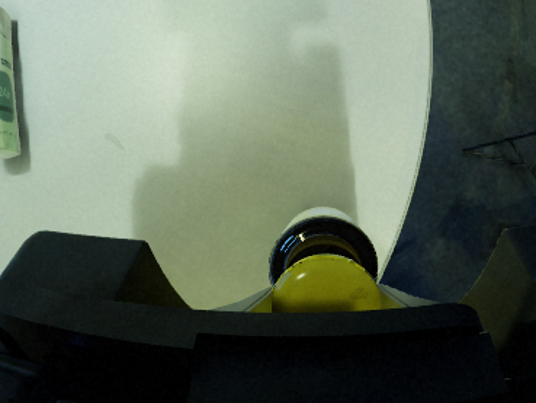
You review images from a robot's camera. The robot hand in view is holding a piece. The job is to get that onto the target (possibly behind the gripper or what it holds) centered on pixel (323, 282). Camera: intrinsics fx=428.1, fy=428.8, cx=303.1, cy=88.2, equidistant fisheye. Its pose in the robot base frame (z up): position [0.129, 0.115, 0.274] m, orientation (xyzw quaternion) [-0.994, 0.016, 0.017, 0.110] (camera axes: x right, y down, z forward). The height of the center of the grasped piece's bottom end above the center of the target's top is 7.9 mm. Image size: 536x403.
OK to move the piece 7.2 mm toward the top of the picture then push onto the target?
No. Swing the piece's tail end 4° toward the bottom of the picture, pivoting on its leading end. Then make that move, and guide it straight on.
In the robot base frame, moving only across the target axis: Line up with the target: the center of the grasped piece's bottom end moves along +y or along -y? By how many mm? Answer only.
7.2 mm +y
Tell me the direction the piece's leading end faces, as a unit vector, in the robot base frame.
[0.01, -0.06, -1.00]
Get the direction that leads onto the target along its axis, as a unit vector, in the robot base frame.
[0.00, 0.00, -1.00]
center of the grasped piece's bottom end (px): [325, 304]
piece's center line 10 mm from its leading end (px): [325, 310]
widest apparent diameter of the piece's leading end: 106 px
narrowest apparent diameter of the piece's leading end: 99 px
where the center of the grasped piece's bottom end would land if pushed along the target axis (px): [325, 299]
